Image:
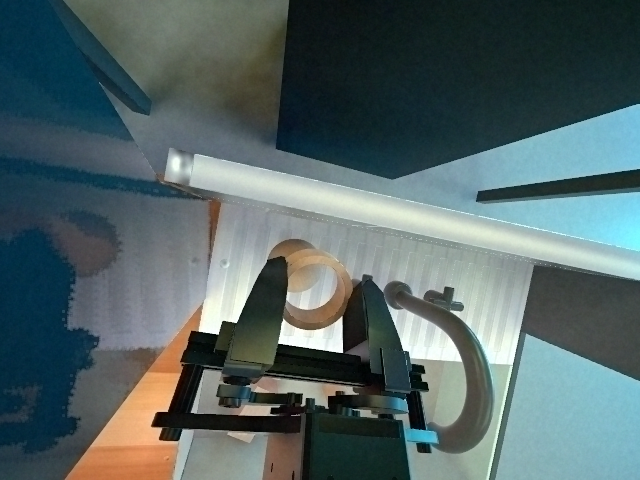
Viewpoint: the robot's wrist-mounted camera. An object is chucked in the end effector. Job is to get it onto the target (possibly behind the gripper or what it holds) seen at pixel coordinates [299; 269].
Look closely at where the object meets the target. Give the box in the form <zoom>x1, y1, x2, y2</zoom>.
<zoom>260, 230, 370, 340</zoom>
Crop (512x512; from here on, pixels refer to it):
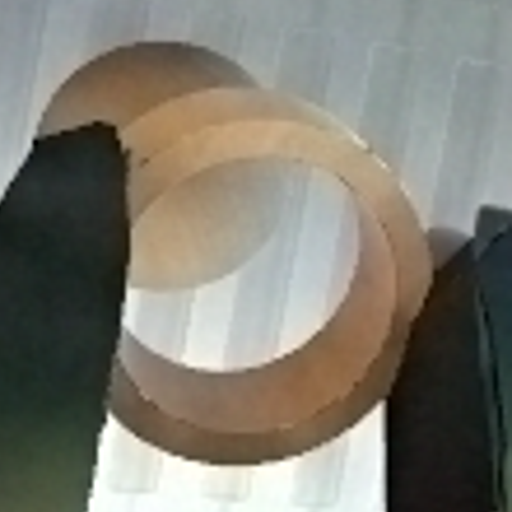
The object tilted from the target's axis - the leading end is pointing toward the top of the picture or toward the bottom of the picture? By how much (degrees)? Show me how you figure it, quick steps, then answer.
Leading end at (232, 248)
10 mm back along its center line: (247, 279)
If it were straight, that would be at (250, 269)
The difference has a component of 10.2 px toward the bottom of the picture
At about 8.57 px/mm, that's 10.2 / 8.57 = 1.2 mm
Its tail end leans asin(1.2 / 10) = 7° that way, so its leading end points toward the top of the picture
Final answer: Up, 7 deg
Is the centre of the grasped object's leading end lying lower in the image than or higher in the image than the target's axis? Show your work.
Leading end at (232, 248), target at (182, 185)
Gap along the axis ≈ 28.1 mm
Pushed straight on, it lands at (194, 202)
Its miss has a component of 17.3 px toward the bottom of the picture
Scale that way ≈ 6.76 px/mm
Offset = 17.3 / 6.76 = 2.6 mm
Final answer: Lower
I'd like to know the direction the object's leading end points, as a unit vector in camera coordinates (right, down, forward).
[-0.20, -0.19, 0.96]
